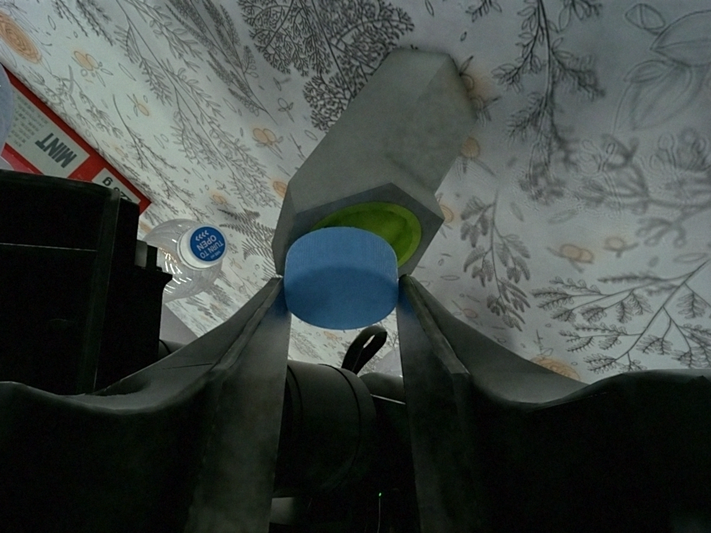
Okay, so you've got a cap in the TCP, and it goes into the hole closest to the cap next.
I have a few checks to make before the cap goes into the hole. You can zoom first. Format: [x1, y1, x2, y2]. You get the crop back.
[130, 100, 430, 400]
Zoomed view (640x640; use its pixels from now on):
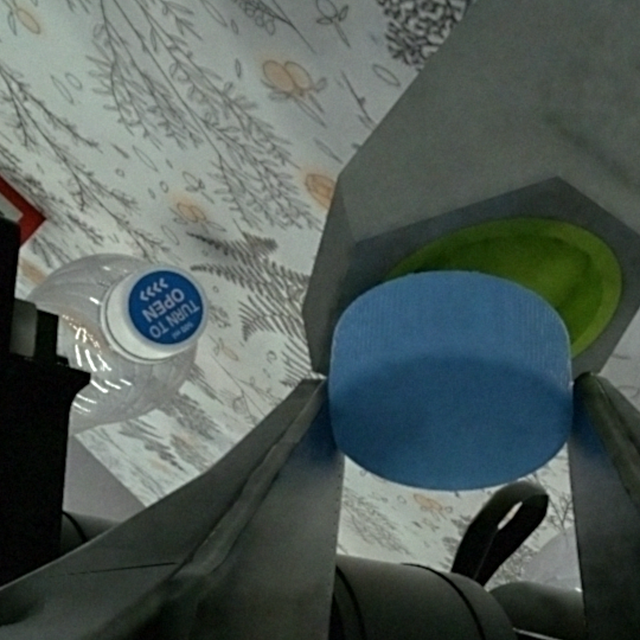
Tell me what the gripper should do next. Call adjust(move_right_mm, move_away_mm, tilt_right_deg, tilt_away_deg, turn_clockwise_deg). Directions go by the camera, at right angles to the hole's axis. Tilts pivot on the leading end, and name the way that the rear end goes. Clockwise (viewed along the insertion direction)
adjust(7.1, 10.5, 13, 3, 0)
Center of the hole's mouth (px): (492, 315)
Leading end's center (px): (451, 348)
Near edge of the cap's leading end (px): (427, 269)
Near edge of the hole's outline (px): (472, 240)
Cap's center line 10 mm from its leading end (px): (450, 407)
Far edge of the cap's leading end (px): (472, 414)
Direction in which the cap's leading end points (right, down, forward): [0.00, -0.79, 0.62]
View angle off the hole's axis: 52.4 degrees
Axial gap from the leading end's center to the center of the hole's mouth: 12 mm
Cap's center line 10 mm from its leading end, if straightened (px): (468, 406)
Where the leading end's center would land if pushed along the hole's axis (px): (434, 286)
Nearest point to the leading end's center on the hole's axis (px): (511, 374)
